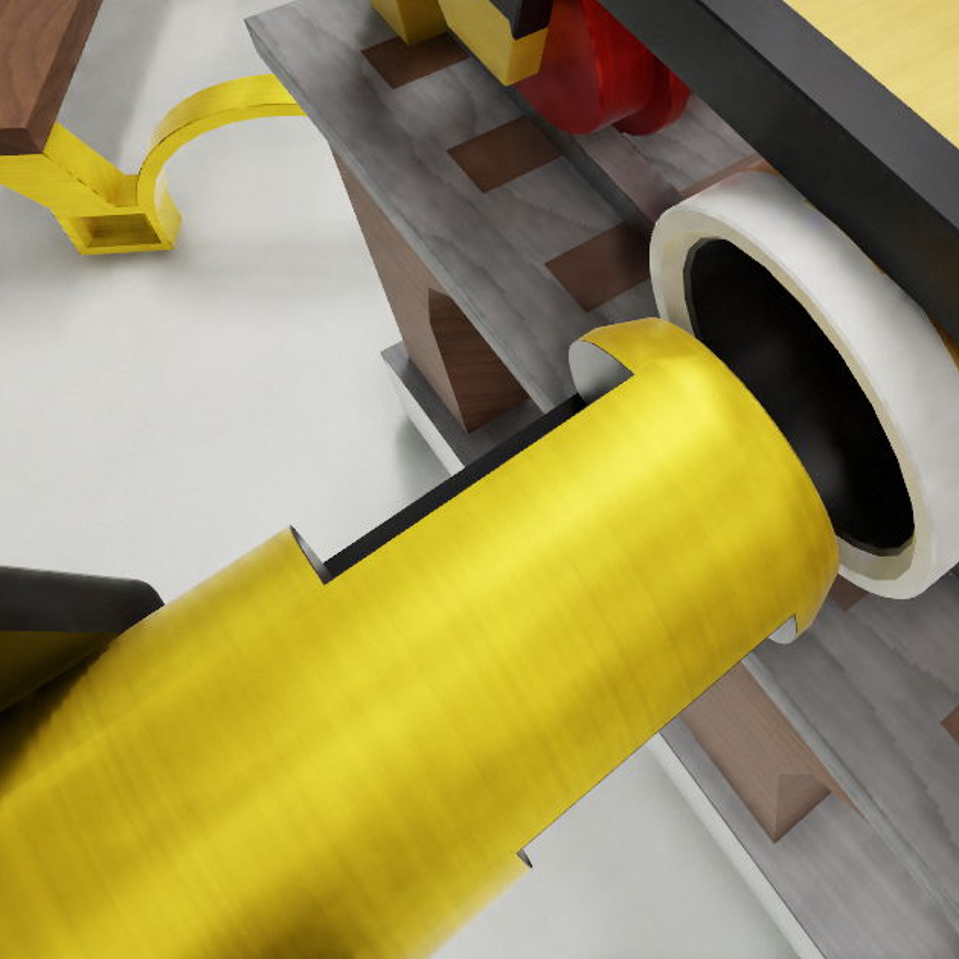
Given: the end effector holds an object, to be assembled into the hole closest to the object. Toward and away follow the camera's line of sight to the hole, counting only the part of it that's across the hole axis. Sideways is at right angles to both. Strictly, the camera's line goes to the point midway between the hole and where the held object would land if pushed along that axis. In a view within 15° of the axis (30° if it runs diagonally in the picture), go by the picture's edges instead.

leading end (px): (736, 449)
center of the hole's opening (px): (781, 405)
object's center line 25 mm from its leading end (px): (486, 637)
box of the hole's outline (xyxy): [669, 235, 911, 568]
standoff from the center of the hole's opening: 5 mm
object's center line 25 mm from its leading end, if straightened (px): (480, 626)
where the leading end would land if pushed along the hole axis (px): (780, 419)
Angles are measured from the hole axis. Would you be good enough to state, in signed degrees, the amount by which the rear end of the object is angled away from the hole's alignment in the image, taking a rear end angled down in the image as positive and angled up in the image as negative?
+2°
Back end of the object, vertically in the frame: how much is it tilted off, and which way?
2°, down
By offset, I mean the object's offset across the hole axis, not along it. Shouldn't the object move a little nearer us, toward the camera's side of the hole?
Yes
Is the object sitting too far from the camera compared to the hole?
Yes
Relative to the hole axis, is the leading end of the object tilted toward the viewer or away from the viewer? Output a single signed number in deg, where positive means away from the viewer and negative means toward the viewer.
-1
